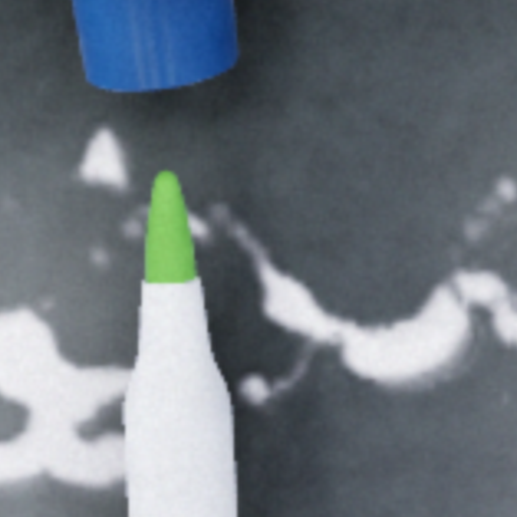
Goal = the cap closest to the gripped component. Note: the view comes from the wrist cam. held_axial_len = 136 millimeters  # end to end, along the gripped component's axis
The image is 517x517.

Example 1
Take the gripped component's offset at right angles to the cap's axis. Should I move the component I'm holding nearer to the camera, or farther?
I should move it farther.
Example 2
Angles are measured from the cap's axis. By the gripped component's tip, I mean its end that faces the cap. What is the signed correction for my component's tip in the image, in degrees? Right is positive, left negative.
-5.1°
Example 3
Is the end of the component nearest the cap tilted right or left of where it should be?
right
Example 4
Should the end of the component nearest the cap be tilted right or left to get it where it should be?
left
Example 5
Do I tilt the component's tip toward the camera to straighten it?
Yes.
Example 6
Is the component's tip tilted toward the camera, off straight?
No.
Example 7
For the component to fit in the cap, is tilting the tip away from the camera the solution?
No
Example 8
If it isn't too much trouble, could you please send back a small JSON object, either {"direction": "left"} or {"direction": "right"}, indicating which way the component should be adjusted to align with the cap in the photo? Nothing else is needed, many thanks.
{"direction": "right"}
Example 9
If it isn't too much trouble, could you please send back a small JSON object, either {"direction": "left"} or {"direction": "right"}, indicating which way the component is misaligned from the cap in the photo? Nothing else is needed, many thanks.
{"direction": "left"}
